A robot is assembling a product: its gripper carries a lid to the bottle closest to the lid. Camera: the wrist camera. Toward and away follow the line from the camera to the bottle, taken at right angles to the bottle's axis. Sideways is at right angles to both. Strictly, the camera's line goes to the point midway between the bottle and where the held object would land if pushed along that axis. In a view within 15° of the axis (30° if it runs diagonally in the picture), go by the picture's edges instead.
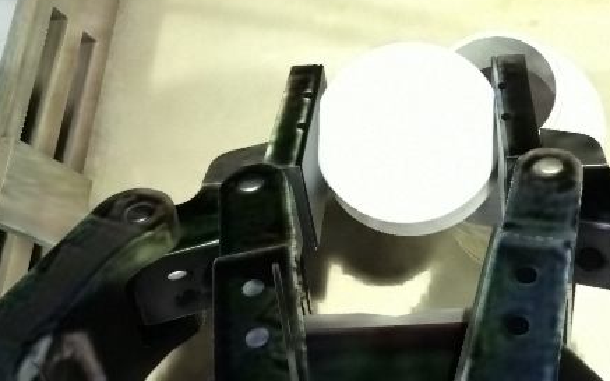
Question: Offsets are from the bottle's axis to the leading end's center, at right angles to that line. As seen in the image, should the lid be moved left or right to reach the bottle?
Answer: Right
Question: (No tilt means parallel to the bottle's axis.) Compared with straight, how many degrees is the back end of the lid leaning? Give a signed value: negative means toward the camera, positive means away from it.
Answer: -6°
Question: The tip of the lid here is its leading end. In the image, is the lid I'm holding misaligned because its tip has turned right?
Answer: No
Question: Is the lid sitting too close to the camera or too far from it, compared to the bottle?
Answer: Too close
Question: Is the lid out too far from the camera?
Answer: No
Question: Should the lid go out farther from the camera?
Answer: Yes
